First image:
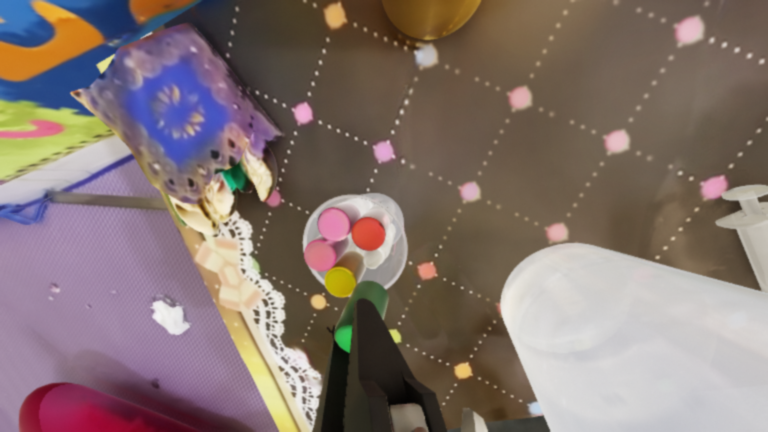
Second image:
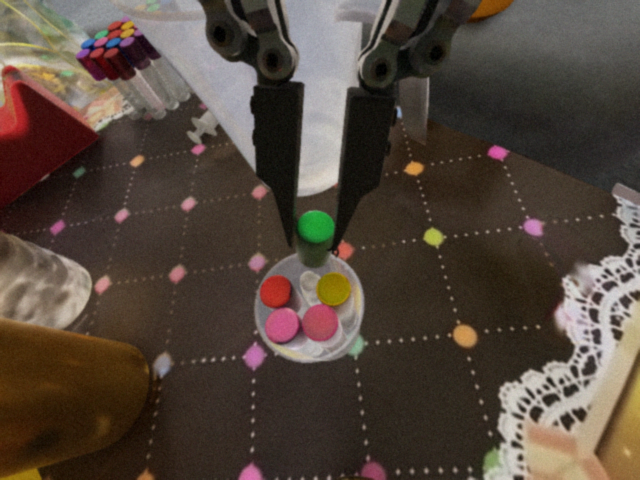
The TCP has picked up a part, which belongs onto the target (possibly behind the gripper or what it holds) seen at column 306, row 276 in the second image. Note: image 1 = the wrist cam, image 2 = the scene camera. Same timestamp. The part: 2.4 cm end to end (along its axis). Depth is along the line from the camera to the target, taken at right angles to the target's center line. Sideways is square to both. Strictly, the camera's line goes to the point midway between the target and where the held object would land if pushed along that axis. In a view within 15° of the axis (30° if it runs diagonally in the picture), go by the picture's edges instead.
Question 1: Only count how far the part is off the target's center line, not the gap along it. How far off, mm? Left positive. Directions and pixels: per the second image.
-8.7 mm
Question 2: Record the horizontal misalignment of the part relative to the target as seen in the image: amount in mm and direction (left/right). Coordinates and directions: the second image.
8.7 mm right
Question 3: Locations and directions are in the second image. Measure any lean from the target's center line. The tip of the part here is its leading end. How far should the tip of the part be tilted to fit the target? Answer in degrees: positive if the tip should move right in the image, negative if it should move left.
+12°
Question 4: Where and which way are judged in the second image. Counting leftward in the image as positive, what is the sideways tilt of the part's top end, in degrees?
-12°
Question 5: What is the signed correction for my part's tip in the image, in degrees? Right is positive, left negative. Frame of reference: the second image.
12°
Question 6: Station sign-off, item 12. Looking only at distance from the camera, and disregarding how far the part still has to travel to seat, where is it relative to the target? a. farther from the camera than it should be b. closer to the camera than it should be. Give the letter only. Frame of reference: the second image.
a
